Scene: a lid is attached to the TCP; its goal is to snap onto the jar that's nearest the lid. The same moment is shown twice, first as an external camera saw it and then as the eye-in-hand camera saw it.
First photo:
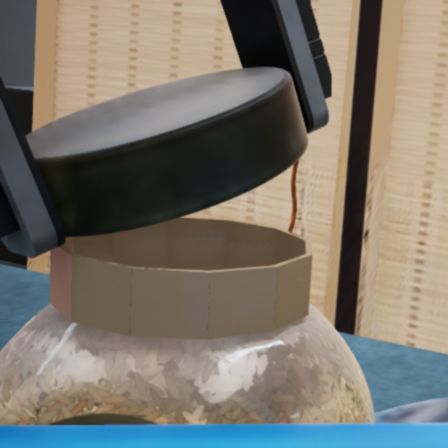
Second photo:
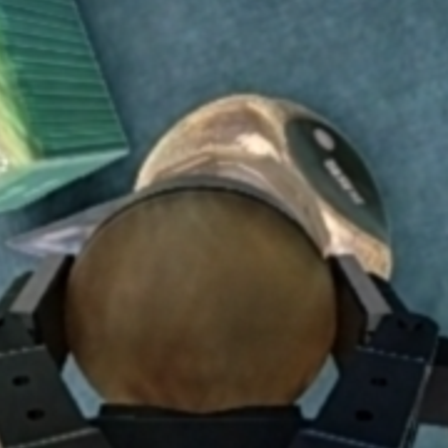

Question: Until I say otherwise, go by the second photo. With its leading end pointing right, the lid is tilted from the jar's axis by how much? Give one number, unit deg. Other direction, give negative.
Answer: -20

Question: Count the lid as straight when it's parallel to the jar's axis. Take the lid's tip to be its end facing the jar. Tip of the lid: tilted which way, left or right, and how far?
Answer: 20° to the left

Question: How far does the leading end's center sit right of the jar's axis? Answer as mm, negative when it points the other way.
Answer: -0.5

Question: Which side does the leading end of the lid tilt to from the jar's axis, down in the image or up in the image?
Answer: up

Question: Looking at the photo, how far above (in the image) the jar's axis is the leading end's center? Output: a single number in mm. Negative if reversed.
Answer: -7.8

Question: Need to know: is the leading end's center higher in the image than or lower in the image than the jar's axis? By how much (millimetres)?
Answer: 7.8 mm lower
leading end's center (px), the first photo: (174, 178)
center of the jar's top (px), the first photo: (187, 240)
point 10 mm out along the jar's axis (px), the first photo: (189, 197)
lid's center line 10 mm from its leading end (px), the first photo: (161, 138)
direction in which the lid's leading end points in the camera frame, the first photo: [0.23, 0.91, 0.34]
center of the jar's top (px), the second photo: (218, 257)
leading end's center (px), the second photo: (200, 297)
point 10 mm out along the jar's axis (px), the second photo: (206, 266)
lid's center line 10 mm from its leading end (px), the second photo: (200, 312)
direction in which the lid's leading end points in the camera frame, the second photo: [0.01, -0.21, 0.98]
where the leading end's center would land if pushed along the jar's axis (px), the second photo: (216, 284)
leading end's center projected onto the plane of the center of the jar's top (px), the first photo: (172, 233)

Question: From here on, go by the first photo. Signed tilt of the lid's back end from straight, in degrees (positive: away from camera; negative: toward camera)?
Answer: -7°

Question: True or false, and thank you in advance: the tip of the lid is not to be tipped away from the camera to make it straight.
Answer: True
